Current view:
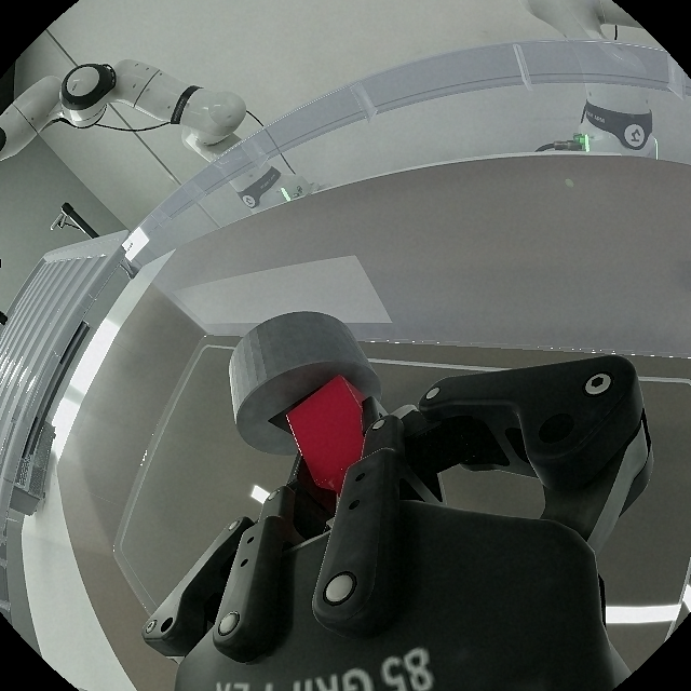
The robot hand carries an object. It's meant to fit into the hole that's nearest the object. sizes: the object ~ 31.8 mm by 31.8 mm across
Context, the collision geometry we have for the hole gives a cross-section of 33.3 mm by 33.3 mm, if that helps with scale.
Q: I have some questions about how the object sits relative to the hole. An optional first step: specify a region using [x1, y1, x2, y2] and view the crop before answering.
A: [230, 260, 460, 490]
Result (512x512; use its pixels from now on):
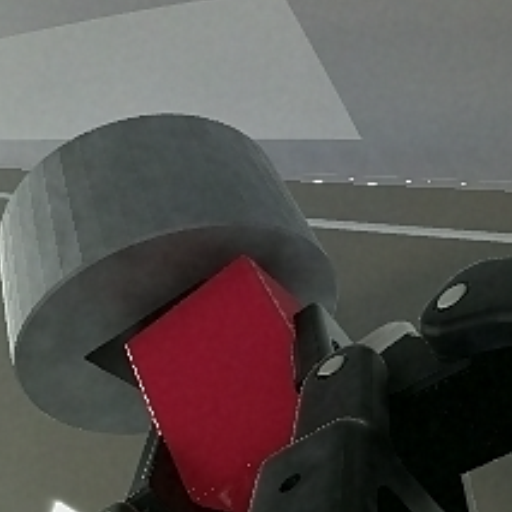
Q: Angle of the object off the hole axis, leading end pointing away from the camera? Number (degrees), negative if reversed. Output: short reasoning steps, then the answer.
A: If it were straight, the object would be seen about 56° from end-on
It's seen about 56° from end-on
Its rear end leans 56 - 56 = 0°
So: 0
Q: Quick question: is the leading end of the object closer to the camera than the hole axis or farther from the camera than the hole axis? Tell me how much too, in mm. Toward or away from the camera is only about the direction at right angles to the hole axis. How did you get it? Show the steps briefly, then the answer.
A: Leading end at (222, 328), hole at (183, 348)
Gap along the axis ≈ 4.0 mm
Pushed straight in, it lands at (216, 314)
Its miss has a component of 19.9 px closer to the camera
Scale that way ≈ 2.53 px/mm
Offset = 19.9 / 2.53 = 7.9 mm
So: 7.9 mm closer
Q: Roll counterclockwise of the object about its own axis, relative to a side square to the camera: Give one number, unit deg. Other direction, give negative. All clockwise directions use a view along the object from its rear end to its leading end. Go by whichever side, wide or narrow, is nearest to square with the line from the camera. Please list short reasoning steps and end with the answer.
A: Across its leading end, its midline runs from (166, 369) to (280, 285)
Square to the camera, that would run from (156, 360) to (287, 295)
So it's rolled about 17° counterclockwise
So: 17
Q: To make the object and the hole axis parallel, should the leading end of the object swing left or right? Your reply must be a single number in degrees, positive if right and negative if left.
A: 4
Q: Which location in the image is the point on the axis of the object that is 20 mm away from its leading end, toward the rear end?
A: (259, 401)
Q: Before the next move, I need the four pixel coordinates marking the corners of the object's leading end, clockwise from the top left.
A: (122, 345), (244, 252), (310, 312), (204, 389)
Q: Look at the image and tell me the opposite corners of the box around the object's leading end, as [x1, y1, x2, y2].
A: [122, 252, 310, 389]
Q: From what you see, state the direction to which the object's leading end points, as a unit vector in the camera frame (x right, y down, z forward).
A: [-0.40, -0.61, 0.68]
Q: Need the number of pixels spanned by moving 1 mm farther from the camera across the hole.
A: 2.4
